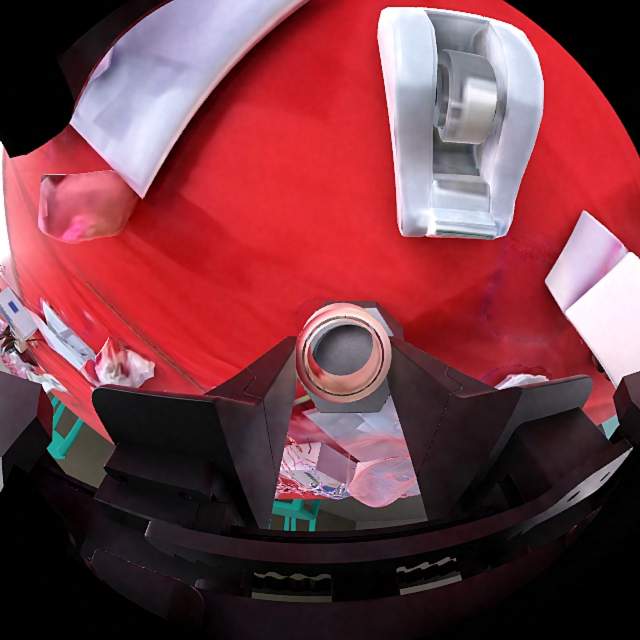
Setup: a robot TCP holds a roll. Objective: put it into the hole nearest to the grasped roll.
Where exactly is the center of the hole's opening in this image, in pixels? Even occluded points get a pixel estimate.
[348, 362]
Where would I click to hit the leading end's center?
[341, 345]
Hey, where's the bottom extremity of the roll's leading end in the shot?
[341, 384]
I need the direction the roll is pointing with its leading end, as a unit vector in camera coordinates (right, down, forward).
[0.04, -0.16, 0.99]
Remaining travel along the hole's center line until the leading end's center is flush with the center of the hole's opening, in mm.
Can't tell exactly from nearly end-on: probably 16 to 30 mm. A look from the side would help.
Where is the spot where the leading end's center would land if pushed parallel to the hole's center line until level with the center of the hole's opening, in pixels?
[345, 343]
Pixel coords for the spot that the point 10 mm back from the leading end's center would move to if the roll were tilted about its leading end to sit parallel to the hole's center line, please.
[339, 346]
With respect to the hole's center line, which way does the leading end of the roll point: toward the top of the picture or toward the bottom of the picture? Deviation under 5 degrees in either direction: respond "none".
Up
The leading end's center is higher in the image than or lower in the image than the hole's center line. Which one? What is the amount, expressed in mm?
9.3 mm higher
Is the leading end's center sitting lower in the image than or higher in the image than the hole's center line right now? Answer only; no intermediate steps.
Higher
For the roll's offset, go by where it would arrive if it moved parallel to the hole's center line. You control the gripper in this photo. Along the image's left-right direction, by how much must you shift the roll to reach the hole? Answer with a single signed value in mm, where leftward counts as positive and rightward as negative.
-1.3 mm
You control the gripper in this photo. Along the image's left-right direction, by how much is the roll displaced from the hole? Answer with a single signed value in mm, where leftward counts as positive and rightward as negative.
+1.3 mm
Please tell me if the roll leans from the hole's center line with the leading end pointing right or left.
Left
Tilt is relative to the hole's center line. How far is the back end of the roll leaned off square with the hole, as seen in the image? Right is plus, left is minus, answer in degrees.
8°
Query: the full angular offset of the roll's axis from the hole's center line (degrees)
14
